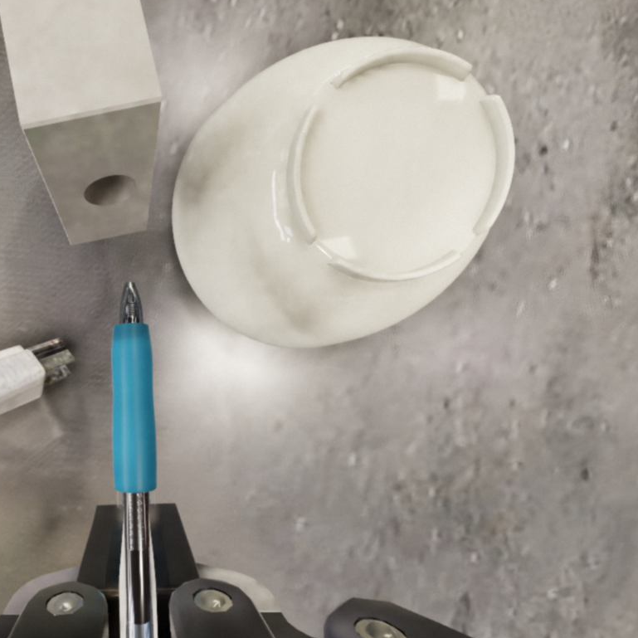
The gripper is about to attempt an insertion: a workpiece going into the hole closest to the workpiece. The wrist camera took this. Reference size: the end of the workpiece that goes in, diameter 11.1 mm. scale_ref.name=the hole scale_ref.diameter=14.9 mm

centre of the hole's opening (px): (110, 191)
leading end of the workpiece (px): (129, 283)
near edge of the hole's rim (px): (107, 176)
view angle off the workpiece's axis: 71°
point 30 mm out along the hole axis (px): (132, 295)
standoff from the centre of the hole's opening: 25.7 mm
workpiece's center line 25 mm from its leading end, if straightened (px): (148, 371)
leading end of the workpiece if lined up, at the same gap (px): (129, 280)
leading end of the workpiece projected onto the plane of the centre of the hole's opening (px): (111, 196)

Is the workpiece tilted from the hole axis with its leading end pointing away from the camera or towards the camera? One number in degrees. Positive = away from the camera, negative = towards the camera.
4

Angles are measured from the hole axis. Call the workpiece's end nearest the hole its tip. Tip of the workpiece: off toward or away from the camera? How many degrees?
Away, 4°

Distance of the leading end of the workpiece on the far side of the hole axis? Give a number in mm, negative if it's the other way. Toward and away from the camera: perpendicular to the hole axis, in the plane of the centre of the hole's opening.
3.1

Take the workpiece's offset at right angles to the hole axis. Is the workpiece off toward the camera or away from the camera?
away from the camera

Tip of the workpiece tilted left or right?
Right

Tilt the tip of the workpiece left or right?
Left
